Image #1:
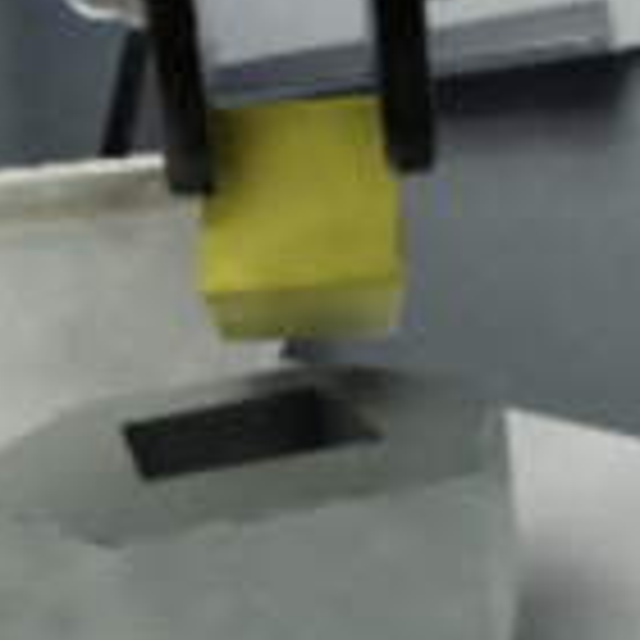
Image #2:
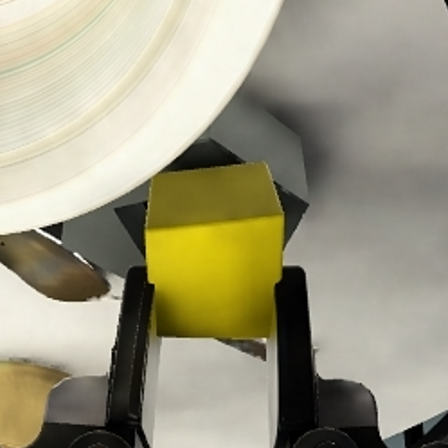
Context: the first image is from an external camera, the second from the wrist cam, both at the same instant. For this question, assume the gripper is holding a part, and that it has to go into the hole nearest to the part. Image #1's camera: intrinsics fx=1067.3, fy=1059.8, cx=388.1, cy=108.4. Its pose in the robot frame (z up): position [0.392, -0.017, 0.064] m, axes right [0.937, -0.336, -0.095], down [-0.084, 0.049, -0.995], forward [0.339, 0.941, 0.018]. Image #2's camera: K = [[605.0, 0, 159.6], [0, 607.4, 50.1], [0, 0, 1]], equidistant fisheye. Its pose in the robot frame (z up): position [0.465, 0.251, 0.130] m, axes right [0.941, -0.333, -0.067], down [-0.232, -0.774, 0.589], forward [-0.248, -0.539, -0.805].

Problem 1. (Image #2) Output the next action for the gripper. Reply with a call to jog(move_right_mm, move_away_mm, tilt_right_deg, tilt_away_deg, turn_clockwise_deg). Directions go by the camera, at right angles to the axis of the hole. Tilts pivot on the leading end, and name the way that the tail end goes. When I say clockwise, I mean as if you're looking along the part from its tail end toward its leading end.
jog(-8.2, 18.4, -2, 25, -16)

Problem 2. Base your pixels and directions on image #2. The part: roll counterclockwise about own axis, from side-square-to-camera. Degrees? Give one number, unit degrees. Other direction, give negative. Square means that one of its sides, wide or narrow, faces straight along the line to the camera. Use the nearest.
-3
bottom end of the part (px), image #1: (306, 317)
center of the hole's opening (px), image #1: (242, 429)
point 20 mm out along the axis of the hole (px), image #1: (227, 275)
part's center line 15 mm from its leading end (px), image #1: (303, 221)
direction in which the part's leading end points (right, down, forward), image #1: [0.06, 0.90, -0.43]
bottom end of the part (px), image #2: (210, 220)
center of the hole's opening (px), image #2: (178, 230)
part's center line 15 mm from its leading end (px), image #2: (212, 251)
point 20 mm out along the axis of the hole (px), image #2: (174, 290)
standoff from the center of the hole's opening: 10.5 mm
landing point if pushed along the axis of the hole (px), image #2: (210, 189)
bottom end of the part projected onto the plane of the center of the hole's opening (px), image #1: (313, 388)
